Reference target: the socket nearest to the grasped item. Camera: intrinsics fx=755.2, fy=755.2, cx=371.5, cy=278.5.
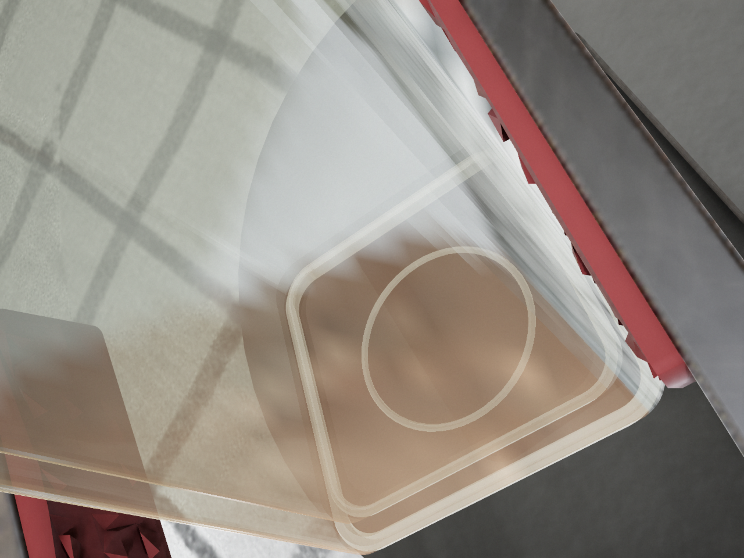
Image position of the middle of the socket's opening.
(526, 242)

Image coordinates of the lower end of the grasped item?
(444, 335)

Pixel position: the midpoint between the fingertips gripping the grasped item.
(224, 184)

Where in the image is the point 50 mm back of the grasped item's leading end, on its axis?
(228, 179)

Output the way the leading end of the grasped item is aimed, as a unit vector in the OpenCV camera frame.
[0.55, 0.40, 0.73]

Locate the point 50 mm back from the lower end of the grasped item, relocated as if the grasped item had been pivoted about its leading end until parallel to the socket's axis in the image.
(236, 307)

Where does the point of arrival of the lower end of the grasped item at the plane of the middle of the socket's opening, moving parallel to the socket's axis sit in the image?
(471, 339)

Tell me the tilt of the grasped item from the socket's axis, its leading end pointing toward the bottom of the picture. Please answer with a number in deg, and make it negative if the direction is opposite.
15

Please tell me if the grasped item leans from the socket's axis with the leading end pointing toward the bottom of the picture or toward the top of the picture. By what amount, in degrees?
down, 15°

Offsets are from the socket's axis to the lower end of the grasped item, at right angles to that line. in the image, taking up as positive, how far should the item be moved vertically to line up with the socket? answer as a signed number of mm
+18.4 mm

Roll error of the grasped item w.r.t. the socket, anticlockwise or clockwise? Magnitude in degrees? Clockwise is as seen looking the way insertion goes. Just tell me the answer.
clockwise, 6°

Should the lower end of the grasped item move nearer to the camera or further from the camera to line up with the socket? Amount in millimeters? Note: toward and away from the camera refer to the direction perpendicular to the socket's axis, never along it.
nearer, 4.4 mm

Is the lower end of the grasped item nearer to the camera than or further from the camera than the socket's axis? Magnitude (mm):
further, 4.4 mm

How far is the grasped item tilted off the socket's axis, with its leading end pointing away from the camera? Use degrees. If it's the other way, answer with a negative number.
-10

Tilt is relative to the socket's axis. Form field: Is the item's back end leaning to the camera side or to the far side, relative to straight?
The back end leans 10° to the far side.

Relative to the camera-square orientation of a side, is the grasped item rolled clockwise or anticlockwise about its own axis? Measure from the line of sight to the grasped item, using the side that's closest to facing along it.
clockwise
